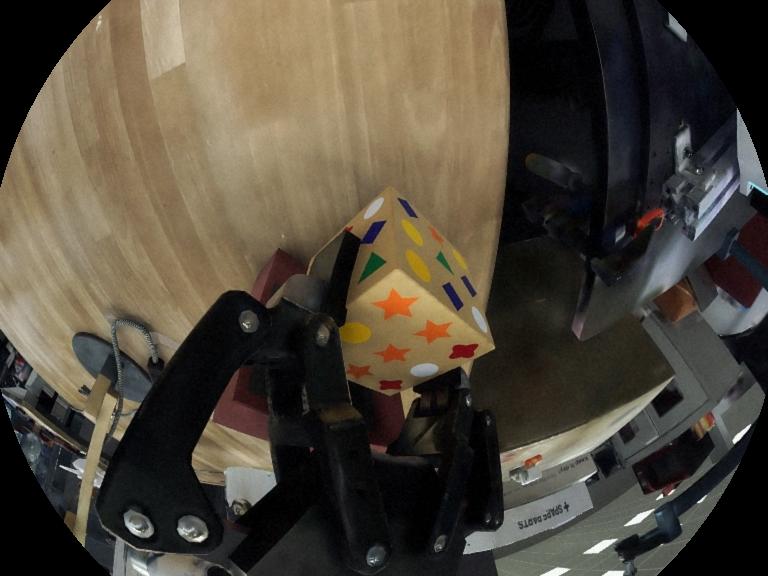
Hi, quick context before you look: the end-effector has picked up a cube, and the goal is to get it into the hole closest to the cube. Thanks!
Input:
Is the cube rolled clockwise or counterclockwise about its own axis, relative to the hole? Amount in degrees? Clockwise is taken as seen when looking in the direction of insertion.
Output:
1 deg clockwise
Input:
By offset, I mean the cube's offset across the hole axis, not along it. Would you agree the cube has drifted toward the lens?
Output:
No
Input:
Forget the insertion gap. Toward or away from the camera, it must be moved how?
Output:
Toward the camera
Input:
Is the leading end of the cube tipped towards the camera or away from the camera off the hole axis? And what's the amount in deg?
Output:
7 deg away
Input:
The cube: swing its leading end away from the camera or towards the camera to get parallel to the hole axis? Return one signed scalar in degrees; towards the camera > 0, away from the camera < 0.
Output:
7
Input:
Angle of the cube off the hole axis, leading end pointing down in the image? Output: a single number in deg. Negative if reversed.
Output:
-4
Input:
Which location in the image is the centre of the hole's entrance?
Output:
(321, 356)
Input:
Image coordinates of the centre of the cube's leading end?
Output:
(347, 327)
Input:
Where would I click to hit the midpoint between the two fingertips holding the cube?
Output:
(394, 279)
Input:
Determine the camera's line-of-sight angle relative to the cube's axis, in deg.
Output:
51
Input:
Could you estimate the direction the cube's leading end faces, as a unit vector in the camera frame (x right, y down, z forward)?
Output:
[-0.71, 0.51, 0.48]
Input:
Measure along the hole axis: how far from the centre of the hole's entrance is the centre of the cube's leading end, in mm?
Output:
21.1 mm
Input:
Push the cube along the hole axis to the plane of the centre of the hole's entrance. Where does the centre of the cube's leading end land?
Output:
(321, 348)
